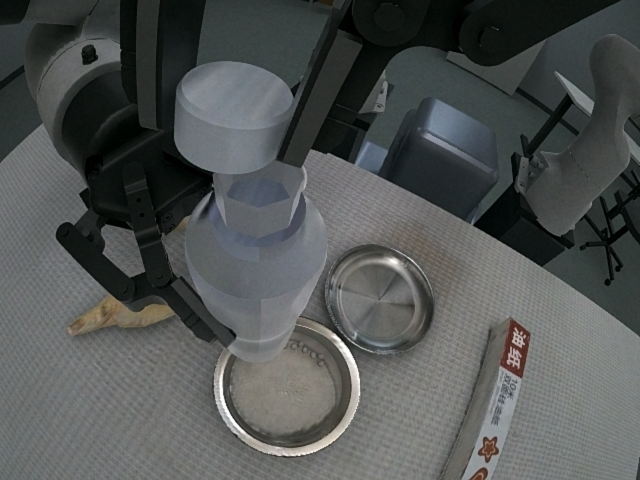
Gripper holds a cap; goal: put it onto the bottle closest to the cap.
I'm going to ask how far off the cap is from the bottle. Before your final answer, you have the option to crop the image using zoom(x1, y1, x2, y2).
zoom(160, 40, 380, 260)
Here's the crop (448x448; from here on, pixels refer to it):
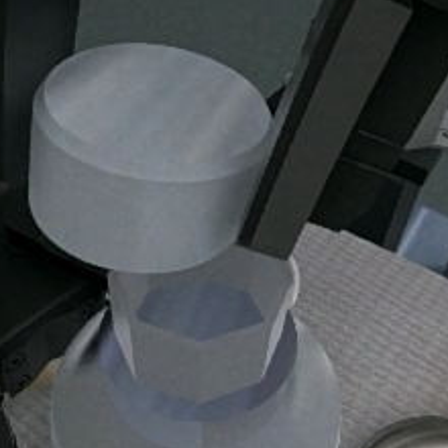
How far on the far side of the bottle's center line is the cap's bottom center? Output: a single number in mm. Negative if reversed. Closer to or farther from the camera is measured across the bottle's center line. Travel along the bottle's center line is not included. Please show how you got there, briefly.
Bottom at [138, 193], bottle at [200, 274]
Gap along the axis ≈ 5.7 mm
Pushed straight on, it lands at [139, 222]
Its miss has a component of 52.8 px to the far side
Scale that way ≈ 4.83 px/mm
Offset = 52.8 / 4.83 = 10.9 mm
Final answer: 10.9
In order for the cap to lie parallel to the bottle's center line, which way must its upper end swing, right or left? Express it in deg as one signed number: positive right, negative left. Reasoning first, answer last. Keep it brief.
Bottom at [138, 193]
10 mm back along its center line: [149, 136]
If it were straight, that would be at [136, 135]
The difference has a component of 13.0 px right
At about 7.55 px/mm, that's 13.0 / 7.55 = 1.7 mm
Its upper end leans asin(1.7 / 10) = 10° that way, so its bottom points left
Final answer: -10
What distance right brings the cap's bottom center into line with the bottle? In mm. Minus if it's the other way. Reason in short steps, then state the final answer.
Bottom at [138, 193], bottle at [200, 274]
Gap along the axis ≈ 5.7 mm
Pushed straight on, it lands at [139, 222]
Its miss has a component of 61.2 px left
Scale that way ≈ 6.94 px/mm
Offset = 61.2 / 6.94 = 8.8 mm
Final answer: 8.8
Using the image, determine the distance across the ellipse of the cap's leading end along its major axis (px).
216
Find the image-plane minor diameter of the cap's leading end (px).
141
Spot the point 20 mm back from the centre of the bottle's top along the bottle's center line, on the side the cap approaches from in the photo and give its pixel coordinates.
[207, 156]
